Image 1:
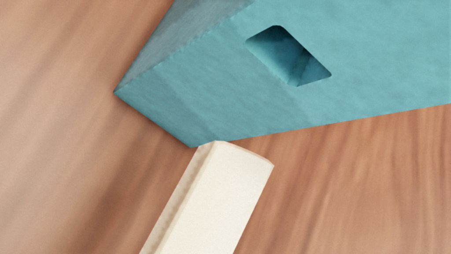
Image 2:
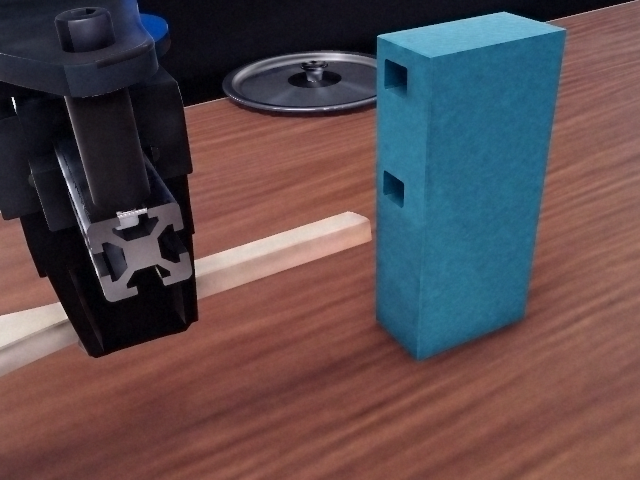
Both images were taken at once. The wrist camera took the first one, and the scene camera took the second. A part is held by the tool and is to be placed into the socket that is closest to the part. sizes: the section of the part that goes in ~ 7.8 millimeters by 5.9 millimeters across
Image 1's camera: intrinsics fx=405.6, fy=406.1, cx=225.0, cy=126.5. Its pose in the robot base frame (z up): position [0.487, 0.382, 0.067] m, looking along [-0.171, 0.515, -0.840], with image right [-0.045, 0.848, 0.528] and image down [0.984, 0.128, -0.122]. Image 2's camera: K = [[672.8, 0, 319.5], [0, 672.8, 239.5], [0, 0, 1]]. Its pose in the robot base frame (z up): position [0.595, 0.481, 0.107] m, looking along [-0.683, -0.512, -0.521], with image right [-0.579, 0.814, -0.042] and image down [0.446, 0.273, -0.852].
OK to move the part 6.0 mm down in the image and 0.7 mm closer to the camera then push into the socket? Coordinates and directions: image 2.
No. That move goes the wrong way. Turn the part 7° clockwise, as seen from its tail end. Move the part 6.0 mm up in the image and 0.7 mm closer to the camera. Then guide it straight in.
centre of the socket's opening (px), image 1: (285, 58)
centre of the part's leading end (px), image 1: (239, 149)
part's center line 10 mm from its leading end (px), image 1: (201, 228)
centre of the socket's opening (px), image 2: (393, 189)
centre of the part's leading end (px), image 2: (363, 224)
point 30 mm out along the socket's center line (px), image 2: (277, 222)
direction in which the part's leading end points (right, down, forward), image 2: [0.88, -0.28, 0.37]
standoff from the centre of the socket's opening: 9.9 mm
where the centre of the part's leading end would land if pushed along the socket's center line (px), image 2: (399, 213)
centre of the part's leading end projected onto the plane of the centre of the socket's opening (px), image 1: (272, 83)
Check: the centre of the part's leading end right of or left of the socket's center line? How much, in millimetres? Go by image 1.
0.2 mm left
